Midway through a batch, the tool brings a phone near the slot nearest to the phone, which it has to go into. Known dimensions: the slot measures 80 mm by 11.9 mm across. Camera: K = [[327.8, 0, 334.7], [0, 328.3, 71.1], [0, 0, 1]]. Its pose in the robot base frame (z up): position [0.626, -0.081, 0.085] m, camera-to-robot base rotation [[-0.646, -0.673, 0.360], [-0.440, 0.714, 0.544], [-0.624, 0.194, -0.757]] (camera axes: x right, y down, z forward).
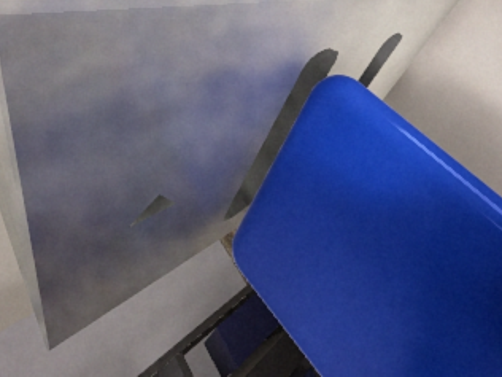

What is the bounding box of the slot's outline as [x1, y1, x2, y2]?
[219, 45, 345, 225]
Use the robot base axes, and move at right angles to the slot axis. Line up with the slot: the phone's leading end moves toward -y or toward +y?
-y
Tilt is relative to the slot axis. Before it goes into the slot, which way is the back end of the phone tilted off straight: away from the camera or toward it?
The back end is tilted 2° toward the camera.
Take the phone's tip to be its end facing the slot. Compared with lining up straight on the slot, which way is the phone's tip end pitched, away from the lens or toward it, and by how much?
Away from the lens, 2°
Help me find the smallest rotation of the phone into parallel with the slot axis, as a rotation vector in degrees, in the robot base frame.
[0, 4, -5]
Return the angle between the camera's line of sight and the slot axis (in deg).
72 deg
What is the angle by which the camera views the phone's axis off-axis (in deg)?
73 deg
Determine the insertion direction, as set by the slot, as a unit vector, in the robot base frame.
[1.00, 0.00, 0.00]
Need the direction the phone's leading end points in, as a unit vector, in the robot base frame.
[0.99, 0.09, 0.07]
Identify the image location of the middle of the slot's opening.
(271, 151)
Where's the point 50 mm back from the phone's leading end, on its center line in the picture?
(413, 320)
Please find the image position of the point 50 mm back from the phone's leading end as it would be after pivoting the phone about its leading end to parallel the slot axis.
(396, 338)
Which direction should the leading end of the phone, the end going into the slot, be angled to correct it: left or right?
right
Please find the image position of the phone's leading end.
(271, 168)
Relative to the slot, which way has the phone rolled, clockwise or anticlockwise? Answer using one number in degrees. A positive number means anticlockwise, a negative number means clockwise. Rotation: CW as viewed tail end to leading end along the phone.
-7
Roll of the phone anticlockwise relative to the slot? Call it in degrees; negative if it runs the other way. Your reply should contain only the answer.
-7
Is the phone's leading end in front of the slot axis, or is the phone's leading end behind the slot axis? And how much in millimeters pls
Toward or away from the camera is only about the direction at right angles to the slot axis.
0 mm
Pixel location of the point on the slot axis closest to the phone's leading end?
(279, 162)
